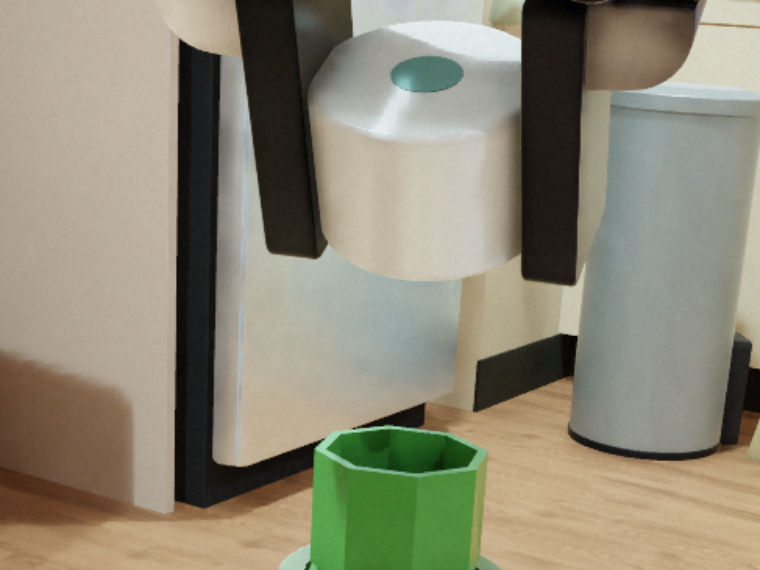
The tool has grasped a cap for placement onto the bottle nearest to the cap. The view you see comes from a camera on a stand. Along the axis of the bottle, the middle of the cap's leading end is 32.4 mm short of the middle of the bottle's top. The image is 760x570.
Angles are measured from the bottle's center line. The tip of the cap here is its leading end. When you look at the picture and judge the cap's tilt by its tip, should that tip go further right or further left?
The tip should go further left.
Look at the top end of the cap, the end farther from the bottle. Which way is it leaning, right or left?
Left
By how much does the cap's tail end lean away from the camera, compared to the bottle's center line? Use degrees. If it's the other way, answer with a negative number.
-26
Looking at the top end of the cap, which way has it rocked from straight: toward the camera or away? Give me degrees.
Toward the camera, 26°
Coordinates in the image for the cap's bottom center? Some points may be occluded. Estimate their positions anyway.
x=433, y=217
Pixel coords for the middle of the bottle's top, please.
x=402, y=449
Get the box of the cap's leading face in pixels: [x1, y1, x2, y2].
[321, 158, 545, 284]
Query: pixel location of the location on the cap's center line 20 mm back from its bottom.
x=427, y=78
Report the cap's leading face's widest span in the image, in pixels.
225 px
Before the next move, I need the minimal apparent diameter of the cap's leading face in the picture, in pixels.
125 px
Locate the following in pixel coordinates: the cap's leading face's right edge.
x=546, y=215
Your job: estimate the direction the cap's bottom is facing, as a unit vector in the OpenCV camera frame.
[0.05, 0.71, 0.71]
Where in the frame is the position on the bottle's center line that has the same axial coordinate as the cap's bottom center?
x=417, y=216
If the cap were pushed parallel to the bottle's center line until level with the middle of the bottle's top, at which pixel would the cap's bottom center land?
x=417, y=451
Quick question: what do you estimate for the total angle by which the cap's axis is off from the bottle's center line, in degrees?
26 degrees
